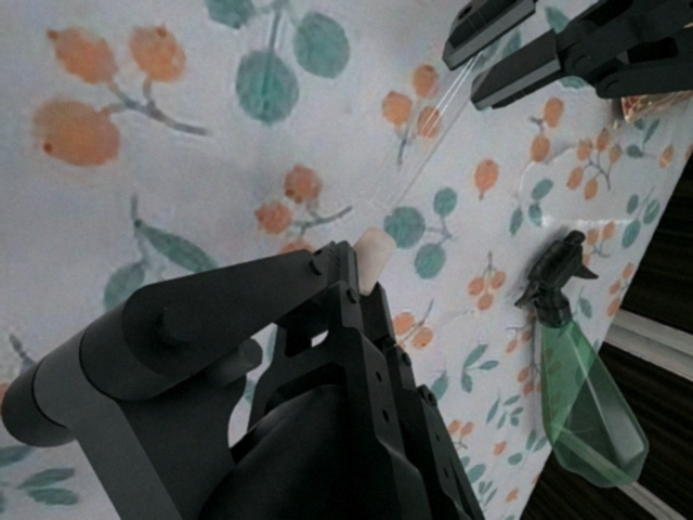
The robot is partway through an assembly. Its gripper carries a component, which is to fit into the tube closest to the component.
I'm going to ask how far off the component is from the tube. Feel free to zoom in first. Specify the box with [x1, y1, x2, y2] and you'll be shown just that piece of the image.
[330, 150, 470, 290]
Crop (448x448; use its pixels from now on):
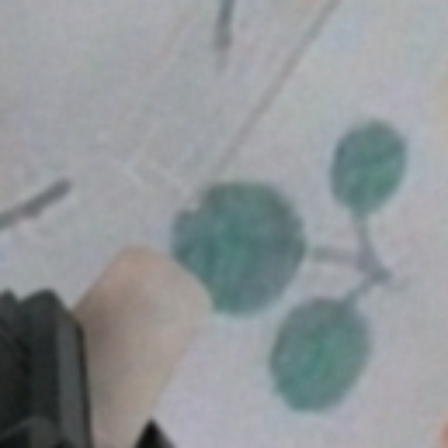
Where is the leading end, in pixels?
[166, 278]
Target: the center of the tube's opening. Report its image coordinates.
[145, 176]
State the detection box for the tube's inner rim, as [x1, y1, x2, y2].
[100, 144, 190, 208]
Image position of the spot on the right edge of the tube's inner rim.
[190, 207]
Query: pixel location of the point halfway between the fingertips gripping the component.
[55, 425]
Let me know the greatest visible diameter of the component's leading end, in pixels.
110
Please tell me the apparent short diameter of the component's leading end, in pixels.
42
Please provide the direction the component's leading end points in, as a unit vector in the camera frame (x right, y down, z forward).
[0.55, -0.79, 0.27]
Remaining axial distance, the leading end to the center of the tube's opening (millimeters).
12.7 mm
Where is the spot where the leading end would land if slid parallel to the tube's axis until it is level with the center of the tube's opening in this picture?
[214, 207]
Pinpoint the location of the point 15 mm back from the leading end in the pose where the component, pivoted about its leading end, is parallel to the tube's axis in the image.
[108, 362]
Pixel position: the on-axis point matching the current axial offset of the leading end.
[99, 243]
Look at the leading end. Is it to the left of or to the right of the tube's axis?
Right
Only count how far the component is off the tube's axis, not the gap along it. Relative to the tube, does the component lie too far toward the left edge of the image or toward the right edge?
It lies too far toward the right edge.
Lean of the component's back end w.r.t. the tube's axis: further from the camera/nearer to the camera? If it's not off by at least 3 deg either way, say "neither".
Nearer
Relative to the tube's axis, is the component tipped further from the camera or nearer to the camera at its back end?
Nearer
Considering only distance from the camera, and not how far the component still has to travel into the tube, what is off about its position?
It is too close to the camera
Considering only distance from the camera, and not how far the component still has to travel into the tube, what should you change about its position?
Move it farther from the camera
